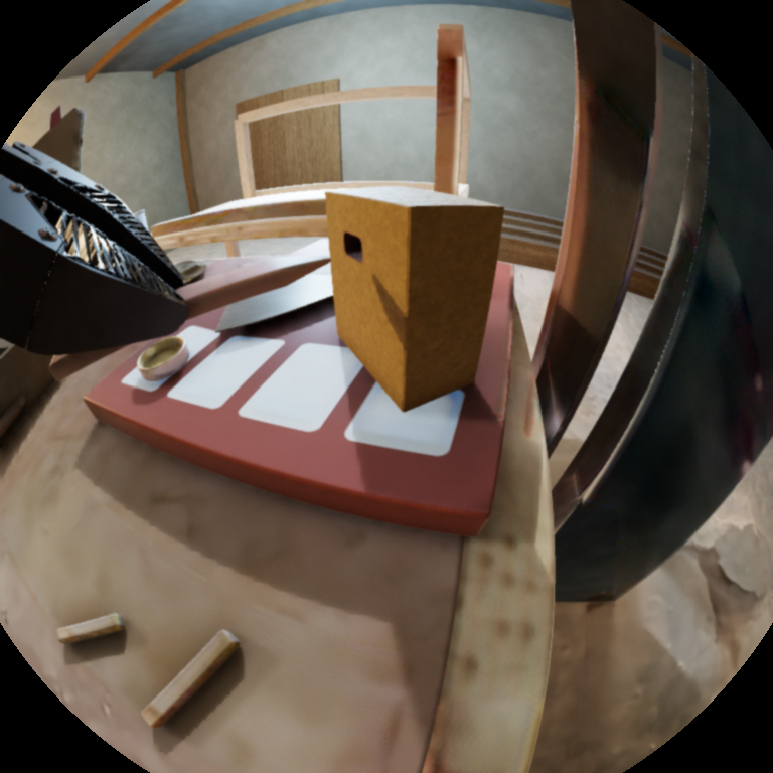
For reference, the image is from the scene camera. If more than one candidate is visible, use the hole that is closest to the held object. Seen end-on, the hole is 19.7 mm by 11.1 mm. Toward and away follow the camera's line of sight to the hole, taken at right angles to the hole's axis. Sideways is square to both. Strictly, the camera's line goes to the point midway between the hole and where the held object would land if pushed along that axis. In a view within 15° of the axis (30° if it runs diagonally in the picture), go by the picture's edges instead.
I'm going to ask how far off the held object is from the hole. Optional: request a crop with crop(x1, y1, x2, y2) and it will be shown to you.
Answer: crop(170, 100, 420, 350)
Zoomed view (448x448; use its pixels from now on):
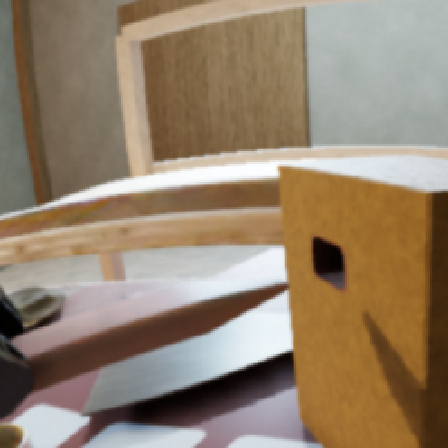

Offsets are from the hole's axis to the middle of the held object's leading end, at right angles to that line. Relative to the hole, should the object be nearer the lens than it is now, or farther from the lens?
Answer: Farther

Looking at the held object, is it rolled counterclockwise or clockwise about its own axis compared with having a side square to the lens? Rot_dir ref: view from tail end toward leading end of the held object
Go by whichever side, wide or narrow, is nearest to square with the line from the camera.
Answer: Clockwise

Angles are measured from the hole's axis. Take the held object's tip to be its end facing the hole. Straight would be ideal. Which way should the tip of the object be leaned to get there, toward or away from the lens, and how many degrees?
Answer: Toward the lens, 5°

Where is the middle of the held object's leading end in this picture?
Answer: [286, 284]

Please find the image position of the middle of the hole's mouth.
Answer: [327, 262]

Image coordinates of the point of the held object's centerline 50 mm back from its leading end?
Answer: [73, 346]

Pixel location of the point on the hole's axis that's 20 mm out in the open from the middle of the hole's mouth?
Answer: [251, 276]

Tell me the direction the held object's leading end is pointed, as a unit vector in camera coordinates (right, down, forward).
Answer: [0.83, -0.37, 0.42]

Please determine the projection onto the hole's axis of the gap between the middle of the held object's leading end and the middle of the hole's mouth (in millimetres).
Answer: 14.2 mm

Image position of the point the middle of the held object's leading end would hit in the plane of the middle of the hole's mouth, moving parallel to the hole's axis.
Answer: [342, 273]
